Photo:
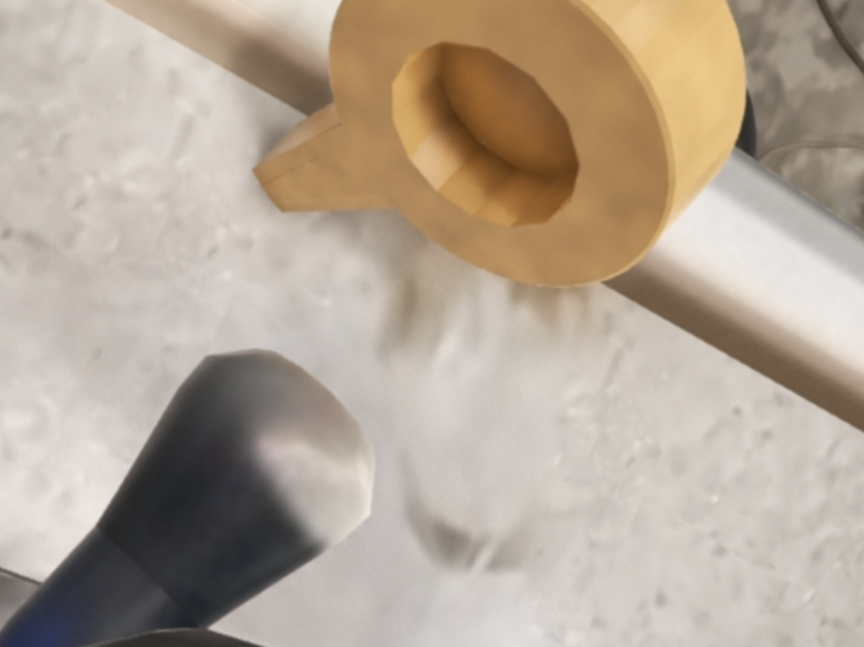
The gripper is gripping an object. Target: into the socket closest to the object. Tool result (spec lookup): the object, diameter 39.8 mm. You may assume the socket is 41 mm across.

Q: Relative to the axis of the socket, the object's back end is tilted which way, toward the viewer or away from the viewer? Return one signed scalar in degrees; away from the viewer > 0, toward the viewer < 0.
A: 1.9

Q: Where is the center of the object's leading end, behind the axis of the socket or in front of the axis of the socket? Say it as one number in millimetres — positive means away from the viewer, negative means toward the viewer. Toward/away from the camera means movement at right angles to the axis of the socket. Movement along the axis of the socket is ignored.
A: -4.9

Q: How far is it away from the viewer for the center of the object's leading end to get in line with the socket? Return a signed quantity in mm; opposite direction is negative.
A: 4.9

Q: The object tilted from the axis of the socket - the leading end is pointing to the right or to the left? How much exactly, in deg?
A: right, 1.6 degrees

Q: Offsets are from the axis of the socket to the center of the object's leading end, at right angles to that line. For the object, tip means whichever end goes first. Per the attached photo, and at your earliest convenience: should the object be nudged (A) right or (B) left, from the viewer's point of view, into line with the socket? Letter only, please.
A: B

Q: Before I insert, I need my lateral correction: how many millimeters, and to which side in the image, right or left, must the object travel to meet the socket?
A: 10.9 mm, left

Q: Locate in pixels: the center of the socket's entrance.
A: [479, 141]

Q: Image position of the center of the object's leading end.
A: [311, 409]

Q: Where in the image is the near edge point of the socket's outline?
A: [533, 76]

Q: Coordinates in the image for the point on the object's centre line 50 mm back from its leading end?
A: [111, 613]

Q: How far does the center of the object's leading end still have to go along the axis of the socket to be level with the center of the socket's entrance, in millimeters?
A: 62.0 mm

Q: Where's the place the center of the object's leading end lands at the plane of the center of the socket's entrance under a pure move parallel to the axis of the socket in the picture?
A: [535, 167]

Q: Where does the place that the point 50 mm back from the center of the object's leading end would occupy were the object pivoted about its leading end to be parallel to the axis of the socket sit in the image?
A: [117, 619]

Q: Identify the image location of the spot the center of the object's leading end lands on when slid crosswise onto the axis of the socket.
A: [260, 375]
